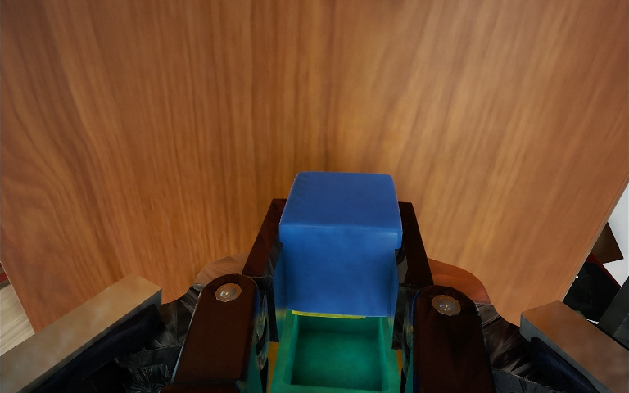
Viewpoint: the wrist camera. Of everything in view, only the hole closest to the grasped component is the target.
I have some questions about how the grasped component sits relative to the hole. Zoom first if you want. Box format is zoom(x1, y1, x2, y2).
zoom(110, 83, 420, 393)
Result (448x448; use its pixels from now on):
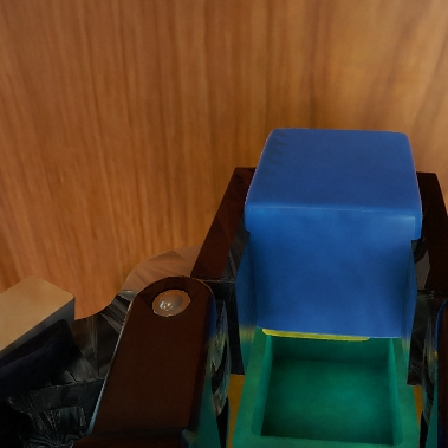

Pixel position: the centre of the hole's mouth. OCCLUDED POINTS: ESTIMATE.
(328, 373)

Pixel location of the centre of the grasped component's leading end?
(331, 282)

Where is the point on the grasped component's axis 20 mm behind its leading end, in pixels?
(333, 207)

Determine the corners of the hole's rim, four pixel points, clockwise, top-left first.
(270, 318), (391, 324), (403, 446), (249, 434)

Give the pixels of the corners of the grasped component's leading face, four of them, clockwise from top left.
(274, 235), (396, 241), (406, 344), (251, 332)

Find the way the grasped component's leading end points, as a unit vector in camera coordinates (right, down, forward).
[0.02, 0.87, 0.50]

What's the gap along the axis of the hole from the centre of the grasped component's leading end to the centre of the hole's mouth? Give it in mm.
33.6 mm

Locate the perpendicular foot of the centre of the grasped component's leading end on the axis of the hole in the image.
(330, 272)

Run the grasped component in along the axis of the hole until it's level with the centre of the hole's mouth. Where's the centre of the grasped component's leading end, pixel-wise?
(329, 384)

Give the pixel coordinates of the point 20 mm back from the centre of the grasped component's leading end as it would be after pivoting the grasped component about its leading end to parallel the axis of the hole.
(333, 206)

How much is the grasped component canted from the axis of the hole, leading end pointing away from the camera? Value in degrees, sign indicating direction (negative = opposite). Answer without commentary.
1

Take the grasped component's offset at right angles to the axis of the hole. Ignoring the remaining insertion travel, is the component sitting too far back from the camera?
No.

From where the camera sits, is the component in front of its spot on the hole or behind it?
in front

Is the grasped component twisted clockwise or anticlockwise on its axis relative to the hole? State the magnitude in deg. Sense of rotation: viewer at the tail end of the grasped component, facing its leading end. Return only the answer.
1 deg clockwise

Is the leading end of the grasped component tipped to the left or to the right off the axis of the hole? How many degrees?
0 deg

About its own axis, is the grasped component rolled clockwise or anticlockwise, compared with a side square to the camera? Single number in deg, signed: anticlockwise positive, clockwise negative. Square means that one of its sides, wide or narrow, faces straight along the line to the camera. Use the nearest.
-2
